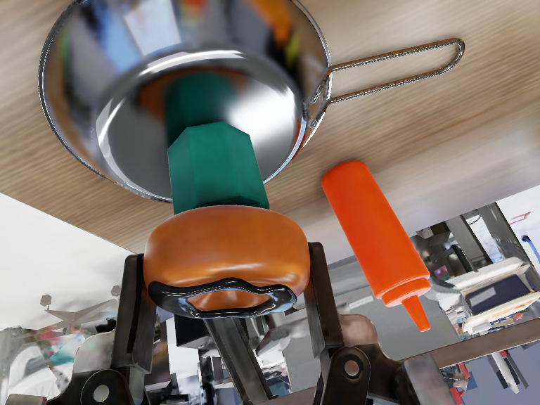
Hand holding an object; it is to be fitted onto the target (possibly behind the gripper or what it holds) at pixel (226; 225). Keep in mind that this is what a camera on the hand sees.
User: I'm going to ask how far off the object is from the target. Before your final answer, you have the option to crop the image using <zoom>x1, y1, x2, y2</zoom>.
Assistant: <zoom>150, 140, 370, 360</zoom>
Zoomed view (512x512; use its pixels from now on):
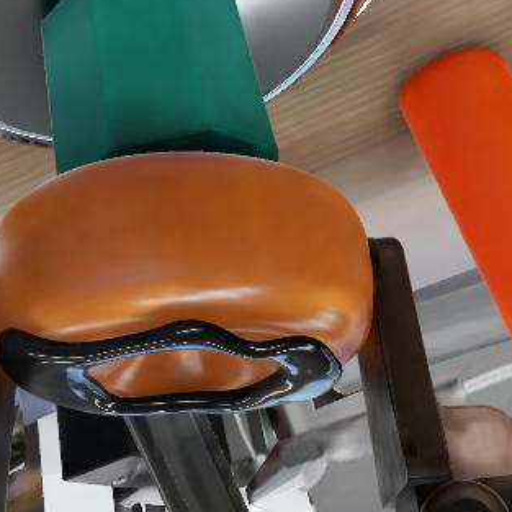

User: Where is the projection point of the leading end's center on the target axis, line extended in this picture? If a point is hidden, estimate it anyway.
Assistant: (182, 224)

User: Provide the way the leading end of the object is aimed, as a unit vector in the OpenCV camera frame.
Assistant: [-0.10, -0.84, 0.53]

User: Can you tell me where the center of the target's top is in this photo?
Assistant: (177, 198)

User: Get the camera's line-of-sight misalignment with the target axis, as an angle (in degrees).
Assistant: 60°

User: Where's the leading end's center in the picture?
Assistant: (181, 225)

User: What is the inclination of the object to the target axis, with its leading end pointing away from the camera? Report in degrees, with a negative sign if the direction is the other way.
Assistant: -1

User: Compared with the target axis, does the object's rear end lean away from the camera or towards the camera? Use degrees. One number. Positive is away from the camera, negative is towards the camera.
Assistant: +1

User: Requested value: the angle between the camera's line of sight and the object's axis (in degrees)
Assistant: 63°

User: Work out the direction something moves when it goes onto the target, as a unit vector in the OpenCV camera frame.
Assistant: [-0.24, -0.82, 0.53]

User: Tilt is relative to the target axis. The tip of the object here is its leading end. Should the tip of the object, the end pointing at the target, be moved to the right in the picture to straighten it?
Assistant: No

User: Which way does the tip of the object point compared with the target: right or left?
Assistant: Right

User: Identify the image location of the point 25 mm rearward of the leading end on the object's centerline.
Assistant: (186, 369)

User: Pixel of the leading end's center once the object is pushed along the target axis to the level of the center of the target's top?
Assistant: (176, 198)
